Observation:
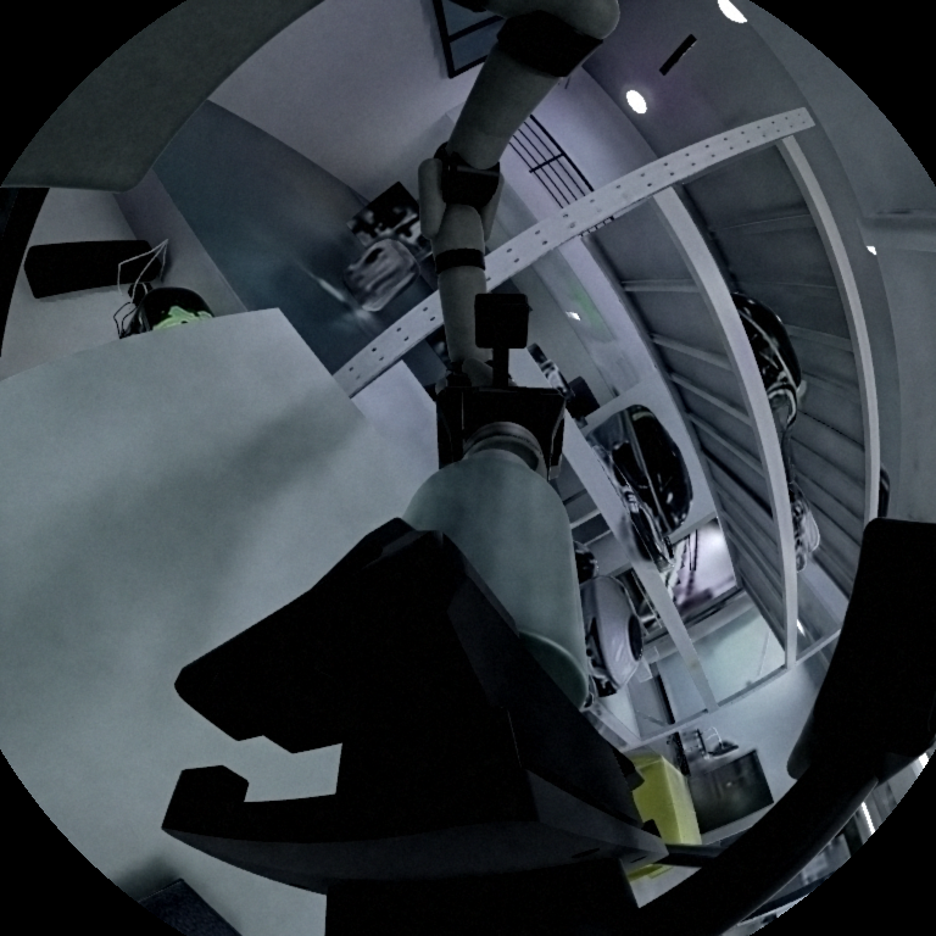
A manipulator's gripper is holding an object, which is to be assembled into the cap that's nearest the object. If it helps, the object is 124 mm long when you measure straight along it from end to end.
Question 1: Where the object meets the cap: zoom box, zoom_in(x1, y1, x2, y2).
zoom_in(390, 410, 590, 610)
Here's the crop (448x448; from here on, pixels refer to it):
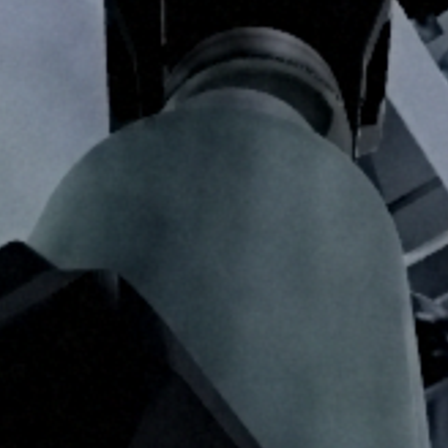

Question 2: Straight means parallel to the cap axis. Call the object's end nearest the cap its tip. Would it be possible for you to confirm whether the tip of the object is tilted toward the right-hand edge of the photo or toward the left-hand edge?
It is tilted toward the right-hand edge.

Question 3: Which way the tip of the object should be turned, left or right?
It should be turned to the left.

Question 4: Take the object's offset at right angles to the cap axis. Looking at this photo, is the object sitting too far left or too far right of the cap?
It's sitting too far left.

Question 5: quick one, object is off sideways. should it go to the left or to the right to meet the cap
to the right

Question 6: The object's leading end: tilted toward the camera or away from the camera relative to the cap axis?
toward

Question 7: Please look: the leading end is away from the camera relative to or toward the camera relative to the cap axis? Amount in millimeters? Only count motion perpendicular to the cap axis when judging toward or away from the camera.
2.4 mm toward

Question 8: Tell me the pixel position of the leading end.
(235, 168)

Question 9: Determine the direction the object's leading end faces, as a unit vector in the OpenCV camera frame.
[0.14, -0.44, 0.89]

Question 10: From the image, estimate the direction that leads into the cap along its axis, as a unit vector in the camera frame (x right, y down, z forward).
[0.07, -0.40, 0.91]

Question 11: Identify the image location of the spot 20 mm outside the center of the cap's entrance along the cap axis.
(253, 189)

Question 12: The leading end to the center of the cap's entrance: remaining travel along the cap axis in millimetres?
13.8 mm

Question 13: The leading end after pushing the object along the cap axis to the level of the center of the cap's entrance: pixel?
(236, 144)
